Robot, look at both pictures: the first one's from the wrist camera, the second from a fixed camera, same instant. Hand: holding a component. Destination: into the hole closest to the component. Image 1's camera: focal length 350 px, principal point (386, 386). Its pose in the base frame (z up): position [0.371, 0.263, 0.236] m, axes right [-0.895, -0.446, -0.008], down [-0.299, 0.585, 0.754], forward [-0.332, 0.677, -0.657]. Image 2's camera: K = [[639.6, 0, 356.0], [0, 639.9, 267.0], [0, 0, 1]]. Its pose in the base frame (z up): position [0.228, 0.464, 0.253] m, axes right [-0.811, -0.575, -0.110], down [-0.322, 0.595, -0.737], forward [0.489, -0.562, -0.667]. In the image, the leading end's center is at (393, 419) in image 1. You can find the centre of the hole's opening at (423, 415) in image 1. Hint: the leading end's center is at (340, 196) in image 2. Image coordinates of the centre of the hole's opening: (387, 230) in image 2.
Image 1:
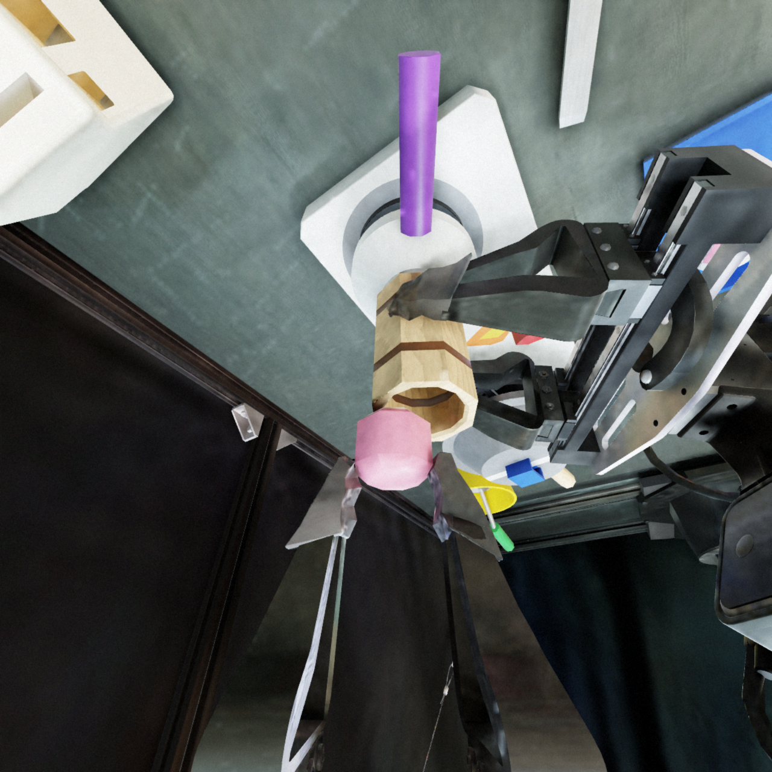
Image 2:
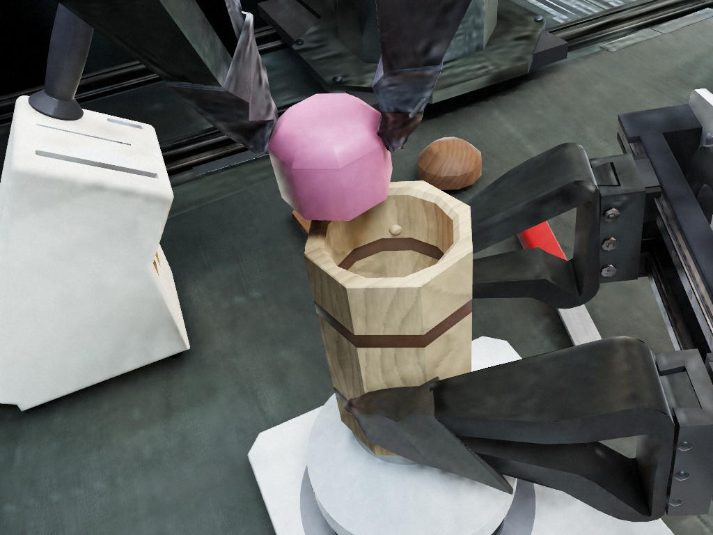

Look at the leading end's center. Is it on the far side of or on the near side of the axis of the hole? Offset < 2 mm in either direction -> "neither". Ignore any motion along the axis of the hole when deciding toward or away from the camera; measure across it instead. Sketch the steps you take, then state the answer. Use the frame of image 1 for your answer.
Image 1: leading end at (393, 419), hole at (423, 415)
Image 2: leading end at (340, 196), hole at (387, 230)
Let g be the gap along the axis, d the offset away from image 1's camera, and s the offset to the right in image 1
s ≈ -12.3 mm
In image 1 it looks 0.7 mm out along the axis: 0.81 g + 0.59 d + 0.03 s = 0.7
In image 2 it looks 10.0 mm out along the axis: 0.78 g - 0.62 d - 0.07 s = 10.0
Solving: g = 6.3 mm, d = -6.8 mm
Answer: near side

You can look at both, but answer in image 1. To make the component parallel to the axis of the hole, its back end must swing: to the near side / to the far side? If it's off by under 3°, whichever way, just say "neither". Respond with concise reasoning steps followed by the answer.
If it were straight, the component would be seen about 54° from end-on
It's seen about 60° from end-on
Its back end leans 60 - 54 = 6° to the far side, so its leading end points to the near side
Answer: near side
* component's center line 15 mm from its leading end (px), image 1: (393, 455)
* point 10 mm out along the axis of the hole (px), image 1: (425, 435)
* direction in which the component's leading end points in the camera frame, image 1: [0.02, -0.82, 0.58]
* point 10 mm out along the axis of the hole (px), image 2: (384, 198)
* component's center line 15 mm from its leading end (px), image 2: (330, 150)
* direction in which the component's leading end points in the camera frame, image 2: [0.13, 0.66, 0.74]
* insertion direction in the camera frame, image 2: [0.11, 0.74, 0.67]
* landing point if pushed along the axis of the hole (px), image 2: (343, 215)
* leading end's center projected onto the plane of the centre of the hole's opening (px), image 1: (393, 406)

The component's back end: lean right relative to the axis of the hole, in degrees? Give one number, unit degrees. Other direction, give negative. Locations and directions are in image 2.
-2
